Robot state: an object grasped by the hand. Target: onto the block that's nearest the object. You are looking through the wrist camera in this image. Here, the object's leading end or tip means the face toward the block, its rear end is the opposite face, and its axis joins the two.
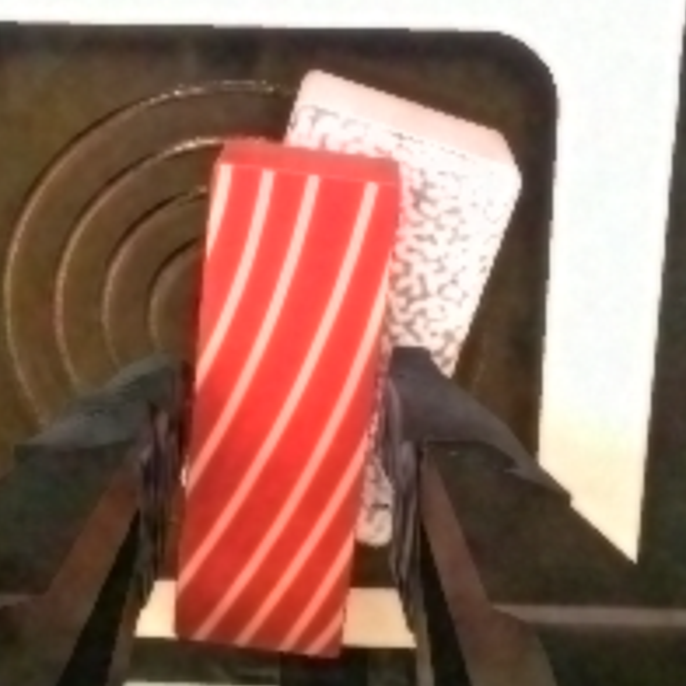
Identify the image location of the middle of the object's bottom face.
(287, 383)
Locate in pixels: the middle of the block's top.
(344, 337)
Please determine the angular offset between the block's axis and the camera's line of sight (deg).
30°
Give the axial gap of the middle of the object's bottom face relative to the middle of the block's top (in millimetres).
10.7 mm
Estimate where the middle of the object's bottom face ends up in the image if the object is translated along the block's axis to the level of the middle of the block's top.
(294, 344)
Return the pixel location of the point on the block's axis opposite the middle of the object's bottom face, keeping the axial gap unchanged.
(341, 375)
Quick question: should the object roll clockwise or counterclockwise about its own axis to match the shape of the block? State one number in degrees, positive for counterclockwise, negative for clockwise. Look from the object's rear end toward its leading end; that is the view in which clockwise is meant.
-11
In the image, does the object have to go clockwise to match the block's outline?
Yes.
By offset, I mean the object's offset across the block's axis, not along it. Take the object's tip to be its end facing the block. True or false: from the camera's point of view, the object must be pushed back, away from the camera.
False
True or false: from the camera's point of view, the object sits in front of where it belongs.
False
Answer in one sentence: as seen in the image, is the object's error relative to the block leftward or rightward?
Its error is leftward.
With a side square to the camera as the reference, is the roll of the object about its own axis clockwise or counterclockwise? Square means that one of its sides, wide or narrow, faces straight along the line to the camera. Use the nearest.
counterclockwise
